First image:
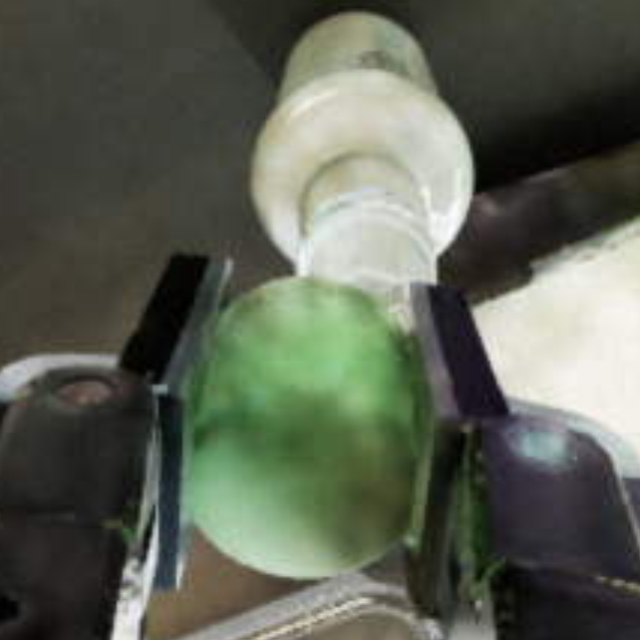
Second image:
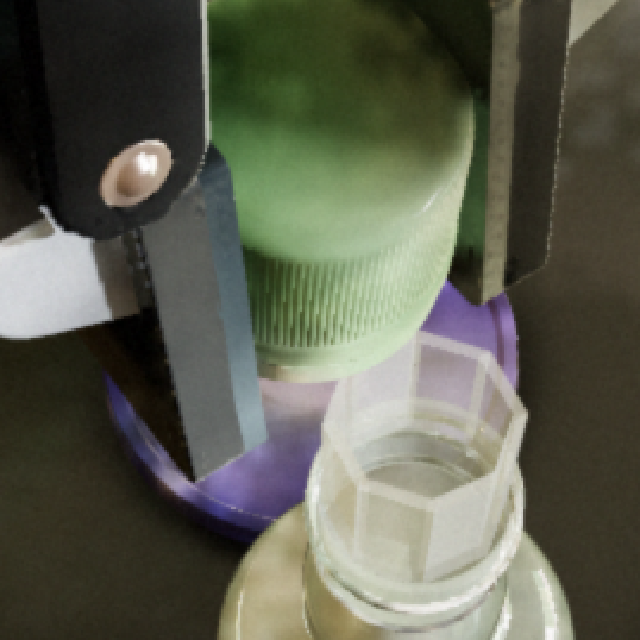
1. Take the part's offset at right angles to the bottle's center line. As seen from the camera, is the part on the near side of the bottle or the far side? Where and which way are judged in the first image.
near
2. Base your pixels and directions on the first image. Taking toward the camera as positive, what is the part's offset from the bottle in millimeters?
9.7 mm
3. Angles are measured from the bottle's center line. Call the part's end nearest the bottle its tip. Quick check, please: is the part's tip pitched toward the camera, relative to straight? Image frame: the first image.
Yes
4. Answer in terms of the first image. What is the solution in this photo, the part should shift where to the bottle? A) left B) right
B
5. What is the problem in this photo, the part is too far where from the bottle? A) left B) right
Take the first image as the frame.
A
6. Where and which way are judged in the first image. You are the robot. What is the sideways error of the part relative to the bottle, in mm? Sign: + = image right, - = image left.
-8.1 mm
